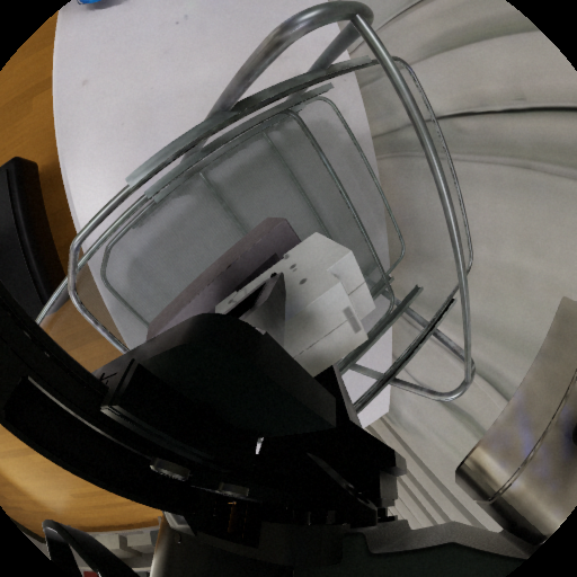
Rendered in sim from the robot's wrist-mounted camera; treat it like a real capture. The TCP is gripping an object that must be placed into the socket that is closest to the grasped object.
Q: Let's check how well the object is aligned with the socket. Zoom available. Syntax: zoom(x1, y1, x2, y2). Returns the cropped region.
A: zoom(130, 160, 410, 440)
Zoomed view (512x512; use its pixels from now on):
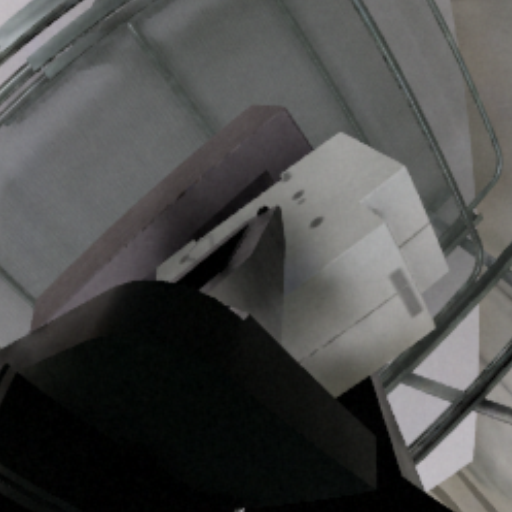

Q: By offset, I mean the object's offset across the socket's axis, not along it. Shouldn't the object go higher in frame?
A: No

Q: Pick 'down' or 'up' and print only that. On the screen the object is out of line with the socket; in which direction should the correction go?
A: down

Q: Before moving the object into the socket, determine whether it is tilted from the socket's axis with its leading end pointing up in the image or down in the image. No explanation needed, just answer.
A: Up

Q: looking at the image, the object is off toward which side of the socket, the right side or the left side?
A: the right side

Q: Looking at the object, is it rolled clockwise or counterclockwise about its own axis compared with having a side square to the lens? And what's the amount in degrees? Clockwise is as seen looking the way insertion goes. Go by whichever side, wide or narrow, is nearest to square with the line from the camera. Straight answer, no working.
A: Counterclockwise, 15°

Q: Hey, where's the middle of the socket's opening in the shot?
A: (212, 289)

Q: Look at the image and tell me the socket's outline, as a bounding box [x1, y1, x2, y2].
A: [89, 169, 326, 394]

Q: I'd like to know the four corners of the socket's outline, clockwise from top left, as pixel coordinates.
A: (89, 329), (266, 169), (326, 251), (168, 394)

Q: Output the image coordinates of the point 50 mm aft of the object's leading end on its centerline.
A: (317, 348)

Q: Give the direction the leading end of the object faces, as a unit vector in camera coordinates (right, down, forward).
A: [-0.22, -0.44, 0.87]

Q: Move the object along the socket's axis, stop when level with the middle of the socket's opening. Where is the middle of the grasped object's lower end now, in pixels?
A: (261, 231)

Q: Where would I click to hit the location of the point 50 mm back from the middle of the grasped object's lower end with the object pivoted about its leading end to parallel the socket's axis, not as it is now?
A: (363, 310)

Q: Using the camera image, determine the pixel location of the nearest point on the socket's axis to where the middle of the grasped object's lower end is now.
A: (222, 303)
